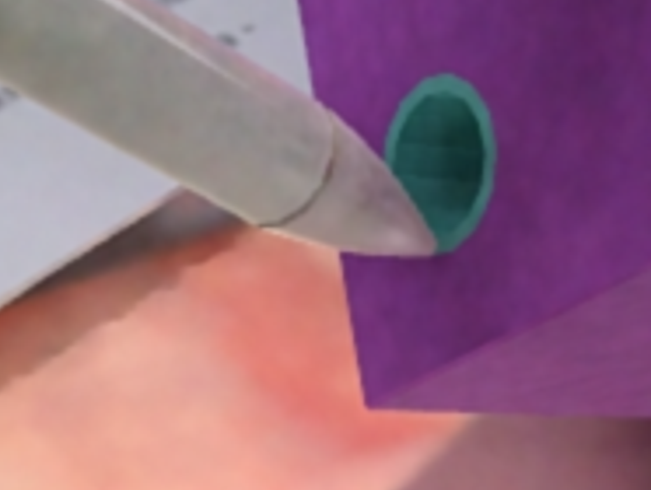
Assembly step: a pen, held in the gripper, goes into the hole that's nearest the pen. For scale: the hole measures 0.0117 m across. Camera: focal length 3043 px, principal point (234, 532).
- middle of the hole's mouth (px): (437, 164)
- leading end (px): (429, 247)
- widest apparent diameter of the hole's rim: 147 px
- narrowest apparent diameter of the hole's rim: 90 px
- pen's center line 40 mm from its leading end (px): (73, 38)
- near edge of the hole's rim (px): (484, 167)
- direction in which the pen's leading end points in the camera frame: [0.65, 0.29, 0.71]
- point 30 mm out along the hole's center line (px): (119, 137)
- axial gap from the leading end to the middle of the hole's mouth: 0.0054 m
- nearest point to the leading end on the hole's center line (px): (384, 160)
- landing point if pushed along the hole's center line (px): (483, 251)
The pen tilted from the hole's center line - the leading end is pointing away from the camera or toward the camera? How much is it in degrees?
away, 10 degrees
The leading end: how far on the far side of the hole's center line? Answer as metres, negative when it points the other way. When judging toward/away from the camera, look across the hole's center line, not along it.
-0.0066
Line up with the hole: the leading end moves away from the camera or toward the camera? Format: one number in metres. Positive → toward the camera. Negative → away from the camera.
-0.0066
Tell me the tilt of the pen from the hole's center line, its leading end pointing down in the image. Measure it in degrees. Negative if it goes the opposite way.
18
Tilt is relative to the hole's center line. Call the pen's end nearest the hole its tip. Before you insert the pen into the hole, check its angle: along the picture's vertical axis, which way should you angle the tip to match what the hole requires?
Up
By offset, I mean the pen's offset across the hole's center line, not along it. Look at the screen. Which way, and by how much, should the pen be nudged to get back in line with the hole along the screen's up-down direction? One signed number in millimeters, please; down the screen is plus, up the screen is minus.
-6.5 mm
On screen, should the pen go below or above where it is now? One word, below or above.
above
